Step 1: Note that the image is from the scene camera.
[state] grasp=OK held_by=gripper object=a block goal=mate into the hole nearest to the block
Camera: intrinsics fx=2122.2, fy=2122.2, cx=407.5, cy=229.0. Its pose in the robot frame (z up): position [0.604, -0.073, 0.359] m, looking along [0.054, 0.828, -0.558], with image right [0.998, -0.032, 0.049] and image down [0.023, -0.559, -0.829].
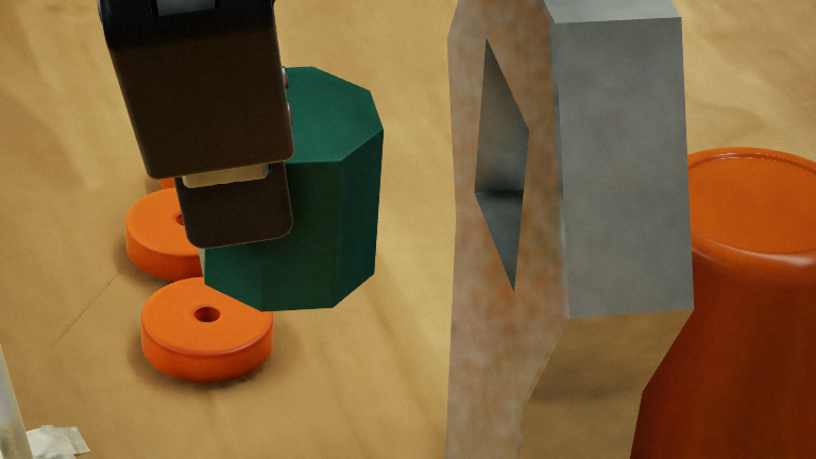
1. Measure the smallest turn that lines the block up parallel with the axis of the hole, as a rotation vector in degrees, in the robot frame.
[0, 0, 0]
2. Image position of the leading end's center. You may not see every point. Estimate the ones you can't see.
(372, 183)
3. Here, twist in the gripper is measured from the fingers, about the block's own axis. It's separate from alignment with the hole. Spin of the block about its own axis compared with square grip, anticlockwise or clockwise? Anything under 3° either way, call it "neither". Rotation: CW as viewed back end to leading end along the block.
Anticlockwise
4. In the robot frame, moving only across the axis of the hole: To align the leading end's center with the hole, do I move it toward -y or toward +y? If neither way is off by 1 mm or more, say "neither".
+y
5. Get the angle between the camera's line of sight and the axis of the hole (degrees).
77
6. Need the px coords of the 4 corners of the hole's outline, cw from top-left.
(486, 37), (529, 130), (514, 292), (474, 192)
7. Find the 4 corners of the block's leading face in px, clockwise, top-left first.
(370, 86), (385, 132), (375, 279), (361, 230)
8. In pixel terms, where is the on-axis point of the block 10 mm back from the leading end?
(327, 186)
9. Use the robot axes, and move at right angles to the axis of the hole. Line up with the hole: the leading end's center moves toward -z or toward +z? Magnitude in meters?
0.0005 m +z
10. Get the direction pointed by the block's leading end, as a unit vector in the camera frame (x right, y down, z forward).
[0.98, -0.06, 0.19]
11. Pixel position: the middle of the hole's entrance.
(500, 163)
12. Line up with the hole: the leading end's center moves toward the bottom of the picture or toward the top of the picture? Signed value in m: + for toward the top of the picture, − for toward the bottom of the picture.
+0.0026
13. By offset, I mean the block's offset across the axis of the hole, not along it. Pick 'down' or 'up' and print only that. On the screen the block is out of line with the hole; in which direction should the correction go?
up
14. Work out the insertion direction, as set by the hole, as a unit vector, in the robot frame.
[0.99, 0.16, 0.00]
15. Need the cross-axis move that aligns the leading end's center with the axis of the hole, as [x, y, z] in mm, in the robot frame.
[-0.6, 3.8, 0.5]
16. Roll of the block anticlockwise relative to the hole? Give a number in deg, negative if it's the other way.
-2
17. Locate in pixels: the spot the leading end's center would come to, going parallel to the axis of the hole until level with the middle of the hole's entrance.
(503, 175)
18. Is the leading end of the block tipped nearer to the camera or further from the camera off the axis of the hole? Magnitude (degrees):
0°
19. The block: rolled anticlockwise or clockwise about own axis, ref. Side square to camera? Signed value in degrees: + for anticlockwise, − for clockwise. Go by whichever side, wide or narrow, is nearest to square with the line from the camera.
-35
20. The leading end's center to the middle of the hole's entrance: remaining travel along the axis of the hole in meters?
0.0292 m
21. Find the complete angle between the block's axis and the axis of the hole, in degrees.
0
